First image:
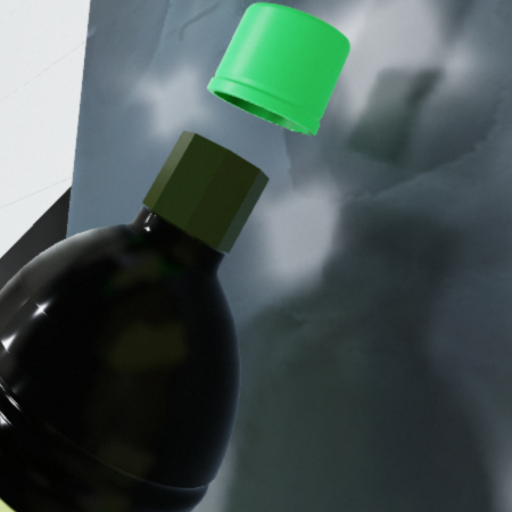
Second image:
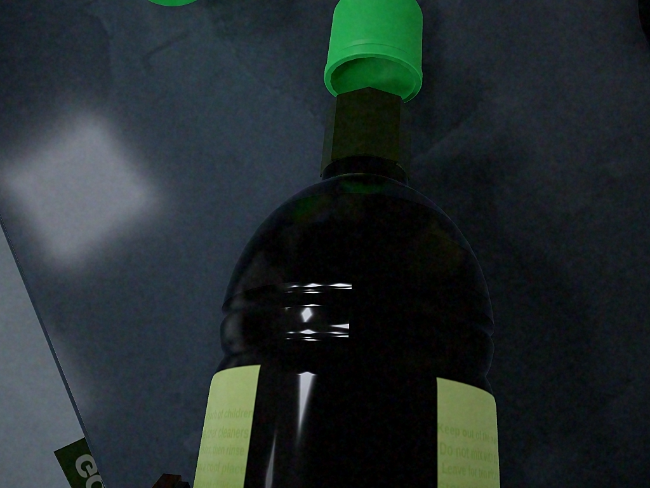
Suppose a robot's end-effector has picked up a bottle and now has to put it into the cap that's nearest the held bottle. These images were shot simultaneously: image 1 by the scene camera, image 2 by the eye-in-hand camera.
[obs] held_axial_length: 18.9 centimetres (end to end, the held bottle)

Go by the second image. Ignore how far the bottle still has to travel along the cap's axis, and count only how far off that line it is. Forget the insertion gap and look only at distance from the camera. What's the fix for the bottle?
Move it away from the camera.
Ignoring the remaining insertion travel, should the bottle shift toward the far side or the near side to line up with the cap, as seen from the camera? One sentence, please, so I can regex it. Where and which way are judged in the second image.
It should shift toward the far side.
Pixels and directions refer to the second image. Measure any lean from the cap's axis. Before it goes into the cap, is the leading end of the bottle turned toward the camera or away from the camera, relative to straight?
away
